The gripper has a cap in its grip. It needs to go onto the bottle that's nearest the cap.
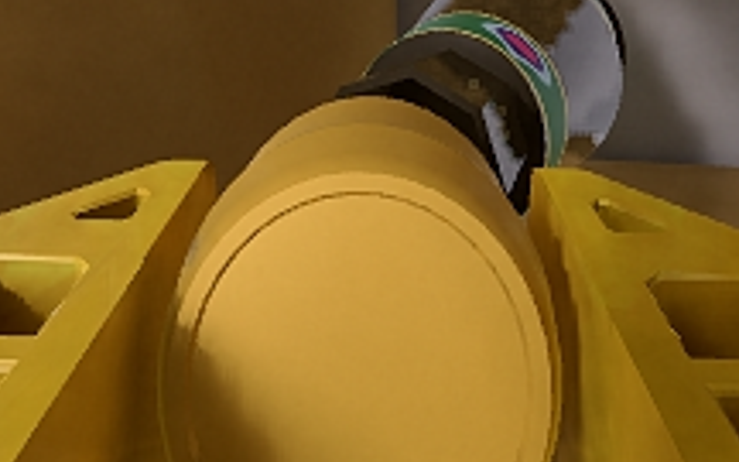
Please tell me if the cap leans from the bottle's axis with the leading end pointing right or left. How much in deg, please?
Left, 14.3 degrees
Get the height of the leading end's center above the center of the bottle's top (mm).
15 mm
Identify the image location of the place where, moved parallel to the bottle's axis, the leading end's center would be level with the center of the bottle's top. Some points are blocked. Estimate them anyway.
(399, 216)
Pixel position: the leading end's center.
(369, 249)
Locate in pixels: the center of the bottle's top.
(401, 177)
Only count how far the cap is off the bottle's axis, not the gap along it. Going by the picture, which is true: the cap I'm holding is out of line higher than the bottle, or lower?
lower
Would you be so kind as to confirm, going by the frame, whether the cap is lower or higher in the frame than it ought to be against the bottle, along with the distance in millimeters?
Lower, 5 mm
